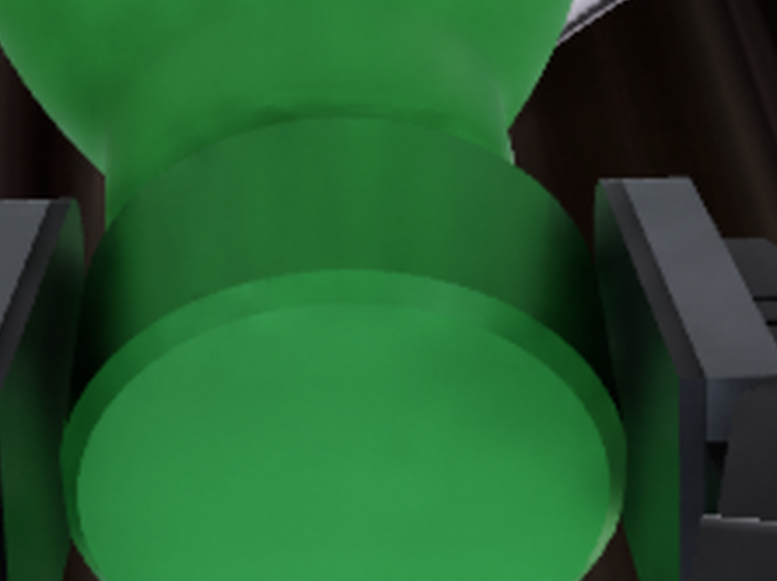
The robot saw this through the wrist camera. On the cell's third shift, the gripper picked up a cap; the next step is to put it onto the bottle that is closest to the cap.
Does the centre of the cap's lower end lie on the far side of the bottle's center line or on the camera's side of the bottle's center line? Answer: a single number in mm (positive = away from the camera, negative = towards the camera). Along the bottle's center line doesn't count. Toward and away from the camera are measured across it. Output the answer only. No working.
-1.7
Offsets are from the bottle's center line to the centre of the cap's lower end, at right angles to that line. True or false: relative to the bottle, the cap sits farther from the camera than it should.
False
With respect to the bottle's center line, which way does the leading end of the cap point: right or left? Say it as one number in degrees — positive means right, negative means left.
4
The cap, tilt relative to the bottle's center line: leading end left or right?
right
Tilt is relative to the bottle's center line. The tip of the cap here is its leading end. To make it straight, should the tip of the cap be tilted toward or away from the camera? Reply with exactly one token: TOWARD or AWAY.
TOWARD
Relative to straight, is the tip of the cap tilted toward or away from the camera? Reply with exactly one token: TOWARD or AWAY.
AWAY
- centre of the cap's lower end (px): [341, 323]
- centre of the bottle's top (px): [318, 257]
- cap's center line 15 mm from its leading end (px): [344, 474]
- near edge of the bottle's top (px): [302, 113]
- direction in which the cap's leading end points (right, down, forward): [-0.03, -0.51, 0.86]
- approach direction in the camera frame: [-0.10, -0.62, 0.78]
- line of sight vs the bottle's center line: 50 degrees
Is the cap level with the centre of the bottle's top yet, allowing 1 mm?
no
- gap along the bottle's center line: 8.2 mm
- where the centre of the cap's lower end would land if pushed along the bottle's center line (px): [332, 241]
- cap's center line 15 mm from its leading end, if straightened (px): [360, 492]
